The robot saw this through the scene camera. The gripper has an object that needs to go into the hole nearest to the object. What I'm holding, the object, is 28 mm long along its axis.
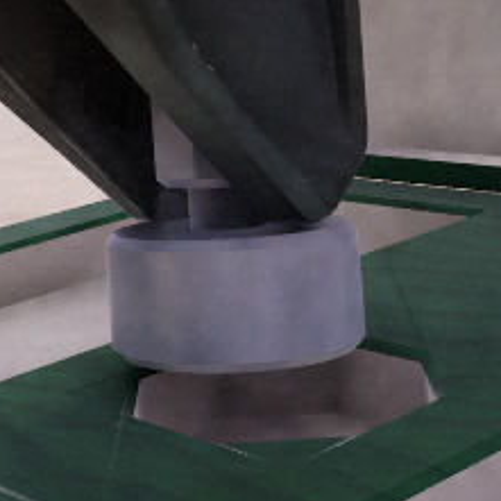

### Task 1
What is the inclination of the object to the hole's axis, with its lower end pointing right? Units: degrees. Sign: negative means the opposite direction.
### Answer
-1
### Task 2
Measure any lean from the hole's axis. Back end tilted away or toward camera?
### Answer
away
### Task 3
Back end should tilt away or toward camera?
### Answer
toward
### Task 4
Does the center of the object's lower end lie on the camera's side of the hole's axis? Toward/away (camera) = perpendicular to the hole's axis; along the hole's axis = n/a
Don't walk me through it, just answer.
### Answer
no
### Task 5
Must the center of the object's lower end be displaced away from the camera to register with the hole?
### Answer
no
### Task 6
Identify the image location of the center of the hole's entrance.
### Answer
(279, 381)
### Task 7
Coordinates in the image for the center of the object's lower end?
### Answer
(238, 347)
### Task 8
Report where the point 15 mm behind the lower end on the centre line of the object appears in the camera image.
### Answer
(227, 201)
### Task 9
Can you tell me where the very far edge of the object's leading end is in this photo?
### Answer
(237, 325)
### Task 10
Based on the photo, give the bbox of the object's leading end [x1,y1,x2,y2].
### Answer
[112, 324, 365, 375]
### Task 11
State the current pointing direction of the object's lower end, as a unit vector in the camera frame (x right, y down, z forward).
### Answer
[0.07, 1.00, -0.06]
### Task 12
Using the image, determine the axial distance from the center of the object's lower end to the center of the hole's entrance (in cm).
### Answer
0.22 cm
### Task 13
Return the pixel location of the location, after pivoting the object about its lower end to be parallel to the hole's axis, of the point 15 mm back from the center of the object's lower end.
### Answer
(224, 204)
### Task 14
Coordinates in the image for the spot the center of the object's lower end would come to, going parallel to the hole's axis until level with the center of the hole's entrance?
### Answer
(240, 368)
